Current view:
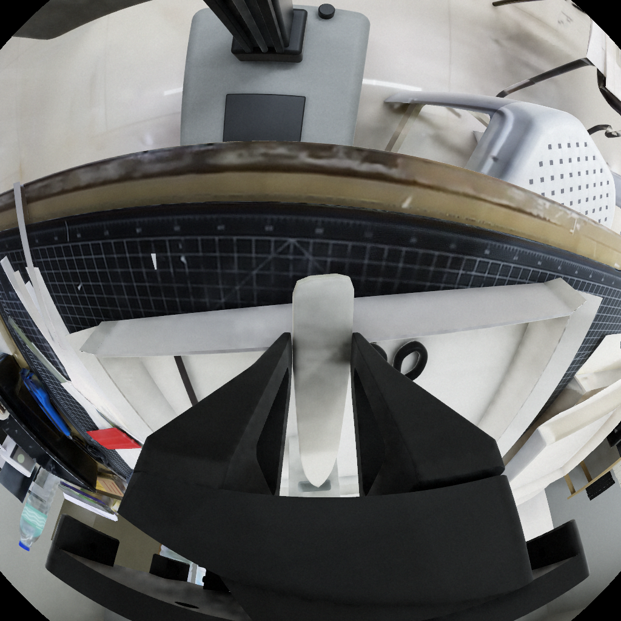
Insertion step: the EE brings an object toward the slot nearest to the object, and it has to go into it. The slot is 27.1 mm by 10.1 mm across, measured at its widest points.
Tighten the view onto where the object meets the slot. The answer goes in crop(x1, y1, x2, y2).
crop(270, 420, 370, 520)
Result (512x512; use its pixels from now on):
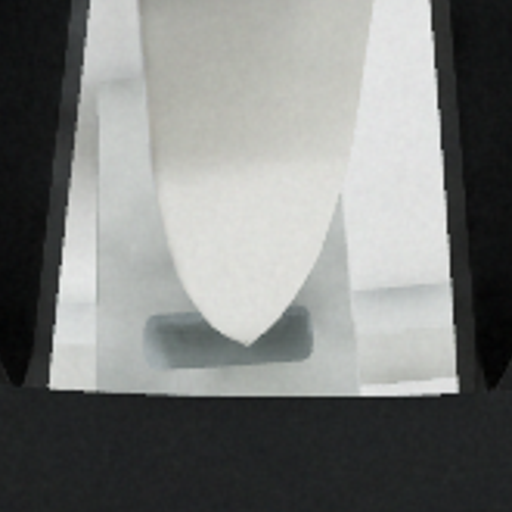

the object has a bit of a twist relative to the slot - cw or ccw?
ccw

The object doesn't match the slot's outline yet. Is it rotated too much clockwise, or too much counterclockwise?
It's rotated too much counterclockwise.

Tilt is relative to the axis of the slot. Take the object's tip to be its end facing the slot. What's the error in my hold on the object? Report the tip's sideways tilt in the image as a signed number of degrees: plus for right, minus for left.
-6°
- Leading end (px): (244, 335)
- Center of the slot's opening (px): (227, 338)
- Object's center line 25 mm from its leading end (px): (247, 277)
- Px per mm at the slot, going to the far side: 5.6
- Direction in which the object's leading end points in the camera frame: [0.00, 0.83, 0.55]
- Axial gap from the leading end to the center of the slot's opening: 0 mm
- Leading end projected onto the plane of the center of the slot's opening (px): (244, 336)
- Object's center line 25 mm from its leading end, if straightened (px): (230, 281)
